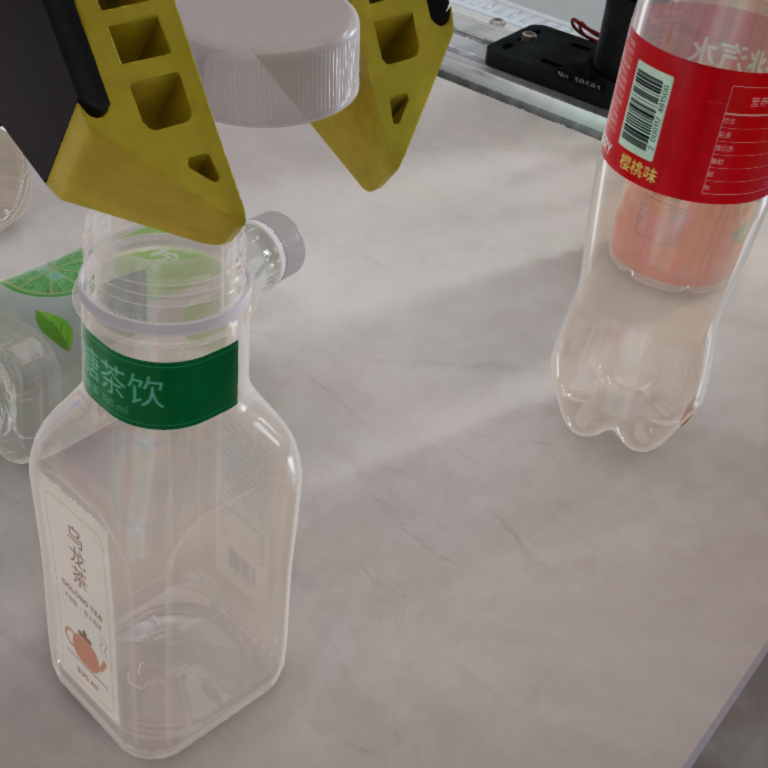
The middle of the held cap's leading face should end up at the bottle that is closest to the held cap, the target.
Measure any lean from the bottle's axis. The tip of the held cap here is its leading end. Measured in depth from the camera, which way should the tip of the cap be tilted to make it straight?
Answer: Toward the camera
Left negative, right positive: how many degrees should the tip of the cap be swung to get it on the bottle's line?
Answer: -3°
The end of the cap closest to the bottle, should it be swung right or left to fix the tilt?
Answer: It should be swung left.
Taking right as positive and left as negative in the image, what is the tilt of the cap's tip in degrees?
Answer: 3°
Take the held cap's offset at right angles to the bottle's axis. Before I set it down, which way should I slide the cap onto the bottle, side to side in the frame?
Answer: Left
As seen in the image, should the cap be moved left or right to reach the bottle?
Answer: Left
